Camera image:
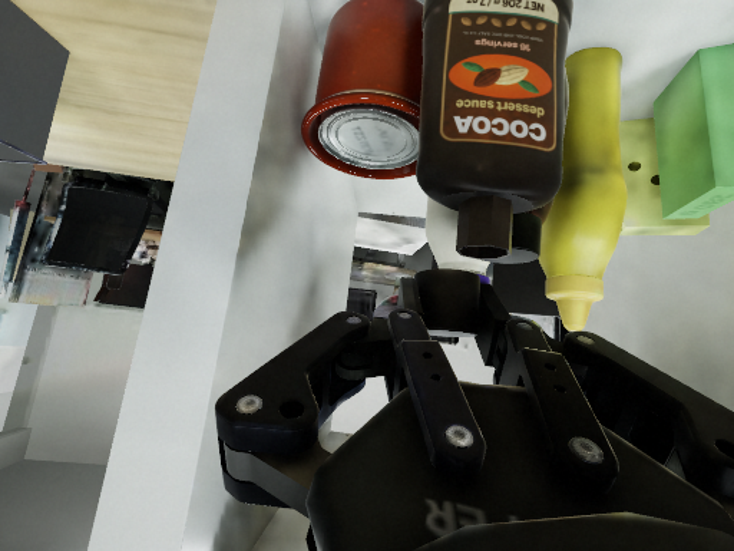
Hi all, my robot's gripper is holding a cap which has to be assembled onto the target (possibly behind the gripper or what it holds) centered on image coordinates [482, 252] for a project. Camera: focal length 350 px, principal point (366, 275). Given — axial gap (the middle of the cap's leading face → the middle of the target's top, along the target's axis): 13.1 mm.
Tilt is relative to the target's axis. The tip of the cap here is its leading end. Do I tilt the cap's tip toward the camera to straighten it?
Yes.

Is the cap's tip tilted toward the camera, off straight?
No.

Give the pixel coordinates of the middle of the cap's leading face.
(446, 277)

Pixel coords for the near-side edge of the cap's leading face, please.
(445, 268)

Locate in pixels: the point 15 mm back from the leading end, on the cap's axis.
(444, 308)

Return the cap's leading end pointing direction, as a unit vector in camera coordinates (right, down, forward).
[0.09, -0.97, 0.24]

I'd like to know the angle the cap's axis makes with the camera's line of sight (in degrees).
76 deg

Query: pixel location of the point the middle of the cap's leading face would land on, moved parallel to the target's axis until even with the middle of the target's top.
(448, 250)

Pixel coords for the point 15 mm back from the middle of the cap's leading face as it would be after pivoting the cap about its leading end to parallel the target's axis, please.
(443, 308)

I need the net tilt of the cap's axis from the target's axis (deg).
4 deg
